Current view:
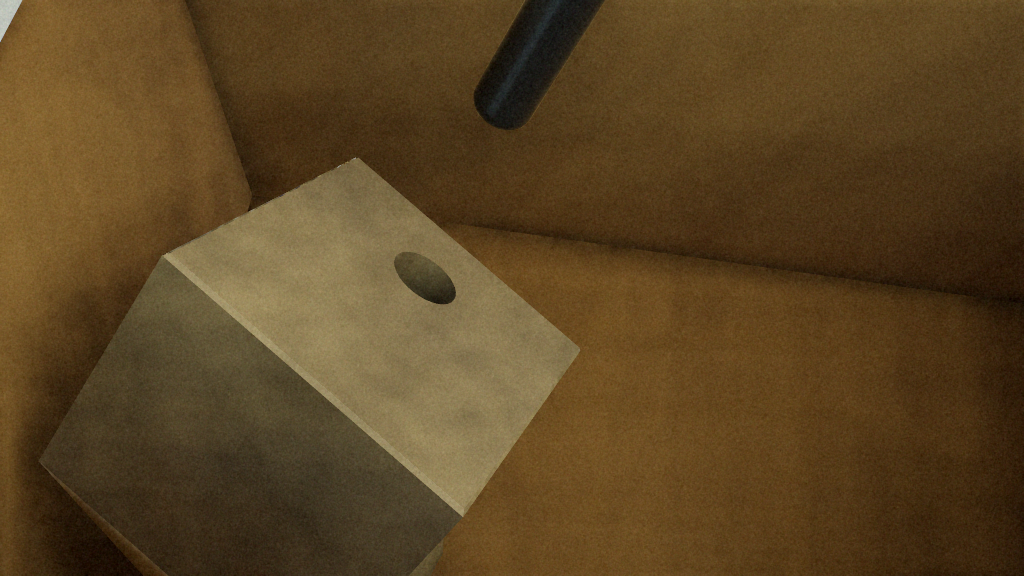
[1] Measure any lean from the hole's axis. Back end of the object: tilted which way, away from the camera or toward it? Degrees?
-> Toward the camera, 15.3°

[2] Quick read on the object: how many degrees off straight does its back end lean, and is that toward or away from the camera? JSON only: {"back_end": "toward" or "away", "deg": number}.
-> {"back_end": "toward", "deg": 15.3}

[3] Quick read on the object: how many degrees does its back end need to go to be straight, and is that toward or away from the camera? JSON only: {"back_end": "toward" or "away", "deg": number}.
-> {"back_end": "away", "deg": 15.3}

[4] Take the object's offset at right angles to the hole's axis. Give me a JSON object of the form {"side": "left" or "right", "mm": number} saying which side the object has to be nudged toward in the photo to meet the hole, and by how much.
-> {"side": "right", "mm": 6.9}

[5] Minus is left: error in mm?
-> -6.9 mm

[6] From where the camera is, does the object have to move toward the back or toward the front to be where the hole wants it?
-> back

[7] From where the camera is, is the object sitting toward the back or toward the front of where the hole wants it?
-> front

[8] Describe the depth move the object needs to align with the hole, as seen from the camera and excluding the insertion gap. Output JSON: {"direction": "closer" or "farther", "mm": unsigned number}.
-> {"direction": "farther", "mm": 2.5}

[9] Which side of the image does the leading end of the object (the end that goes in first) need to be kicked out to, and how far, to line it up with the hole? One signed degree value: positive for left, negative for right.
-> 4.1°

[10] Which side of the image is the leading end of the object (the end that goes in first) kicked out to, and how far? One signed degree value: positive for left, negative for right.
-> -4.1°
